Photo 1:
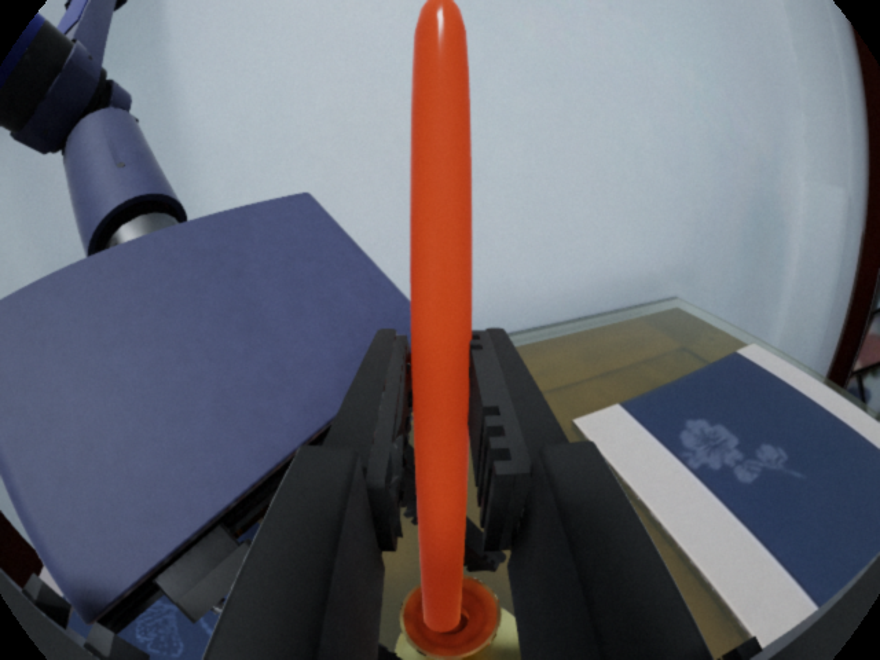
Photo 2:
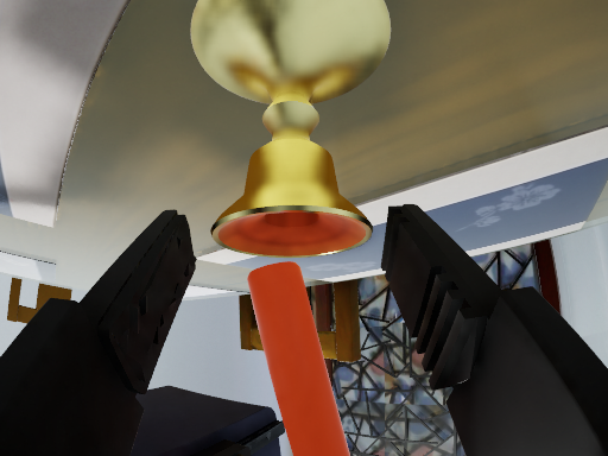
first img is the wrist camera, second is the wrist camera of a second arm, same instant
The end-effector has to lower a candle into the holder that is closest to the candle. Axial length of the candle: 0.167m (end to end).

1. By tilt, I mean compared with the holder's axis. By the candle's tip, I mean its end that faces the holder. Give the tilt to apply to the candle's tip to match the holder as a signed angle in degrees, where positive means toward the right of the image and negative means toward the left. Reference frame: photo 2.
+13°
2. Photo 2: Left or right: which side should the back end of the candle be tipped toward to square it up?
Left
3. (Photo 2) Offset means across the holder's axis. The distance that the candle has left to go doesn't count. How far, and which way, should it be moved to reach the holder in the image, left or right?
4.2 mm right
